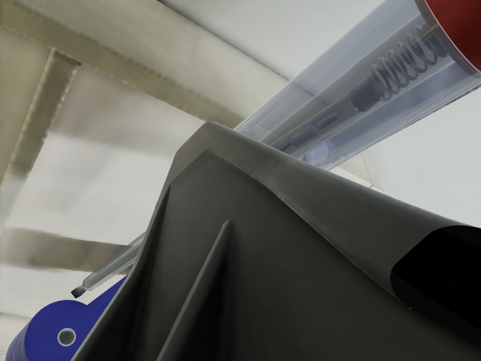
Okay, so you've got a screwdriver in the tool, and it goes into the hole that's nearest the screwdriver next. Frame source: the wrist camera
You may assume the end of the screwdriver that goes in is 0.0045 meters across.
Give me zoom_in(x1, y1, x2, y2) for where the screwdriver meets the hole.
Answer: zoom_in(0, 220, 140, 360)
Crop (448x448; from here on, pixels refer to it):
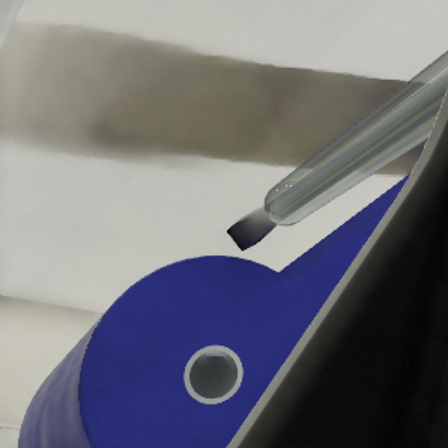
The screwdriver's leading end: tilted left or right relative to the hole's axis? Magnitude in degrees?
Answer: Left, 2°
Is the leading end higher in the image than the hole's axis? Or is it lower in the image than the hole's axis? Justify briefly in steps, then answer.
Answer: Leading end at [236, 239], hole at [213, 374]
Gap along the axis ≈ 20.0 mm
Pushed straight in, it lands at [182, 293]
Its miss has a component of 74.8 px up in the image
Scale that way ≈ 9.05 px/mm
Offset = 74.8 / 9.05 = 8.3 mm
Answer: Higher
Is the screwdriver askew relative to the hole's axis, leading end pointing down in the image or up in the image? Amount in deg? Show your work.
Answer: Leading end at [236, 239]
30 mm back along its center line: [346, 161]
If it were straight, that would be at [337, 138]
The difference has a component of 19.7 px down in the image
At about 10.38 px/mm, that's 19.7 / 10.38 = 1.9 mm
Its tail end leans asin(1.9 / 30) = 4° that way, so its leading end points up in the image
Answer: Up, 4°
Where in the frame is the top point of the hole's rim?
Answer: [219, 350]
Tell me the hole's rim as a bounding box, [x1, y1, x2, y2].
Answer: [189, 350, 237, 398]
